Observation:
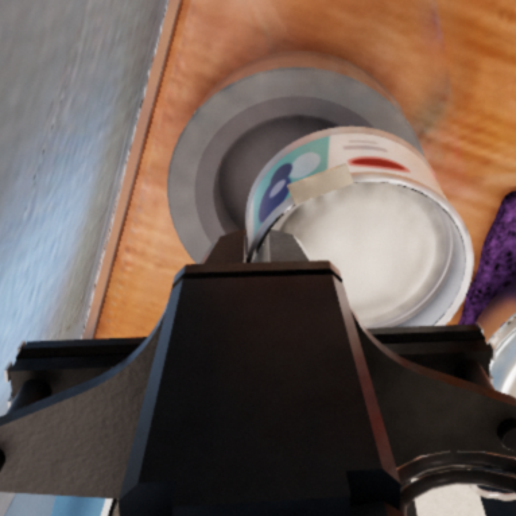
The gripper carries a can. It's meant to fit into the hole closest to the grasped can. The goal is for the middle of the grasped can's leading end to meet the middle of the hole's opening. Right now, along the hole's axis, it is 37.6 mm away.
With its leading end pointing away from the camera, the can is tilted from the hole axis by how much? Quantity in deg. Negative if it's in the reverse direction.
-7
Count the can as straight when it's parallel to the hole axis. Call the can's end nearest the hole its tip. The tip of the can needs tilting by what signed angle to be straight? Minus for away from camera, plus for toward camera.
-7°
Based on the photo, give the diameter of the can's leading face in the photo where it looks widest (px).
197
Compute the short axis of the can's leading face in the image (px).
166
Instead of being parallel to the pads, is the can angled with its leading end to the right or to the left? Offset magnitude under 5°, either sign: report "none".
none
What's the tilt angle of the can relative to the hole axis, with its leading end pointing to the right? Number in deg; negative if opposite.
-5
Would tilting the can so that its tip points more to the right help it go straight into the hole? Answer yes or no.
yes
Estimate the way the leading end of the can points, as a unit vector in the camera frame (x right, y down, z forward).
[-0.08, -0.39, 0.92]
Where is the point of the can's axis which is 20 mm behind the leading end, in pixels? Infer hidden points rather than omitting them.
(353, 250)
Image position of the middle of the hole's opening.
(297, 196)
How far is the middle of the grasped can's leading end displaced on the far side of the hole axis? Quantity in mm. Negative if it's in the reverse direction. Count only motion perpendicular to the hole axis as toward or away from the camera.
-9.5
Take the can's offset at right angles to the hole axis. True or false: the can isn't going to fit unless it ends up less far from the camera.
False
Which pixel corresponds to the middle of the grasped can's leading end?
(344, 214)
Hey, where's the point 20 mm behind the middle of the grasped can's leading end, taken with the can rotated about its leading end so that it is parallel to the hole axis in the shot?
(347, 243)
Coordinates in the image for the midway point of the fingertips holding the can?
(256, 268)
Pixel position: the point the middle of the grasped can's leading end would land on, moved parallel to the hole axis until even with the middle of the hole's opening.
(339, 173)
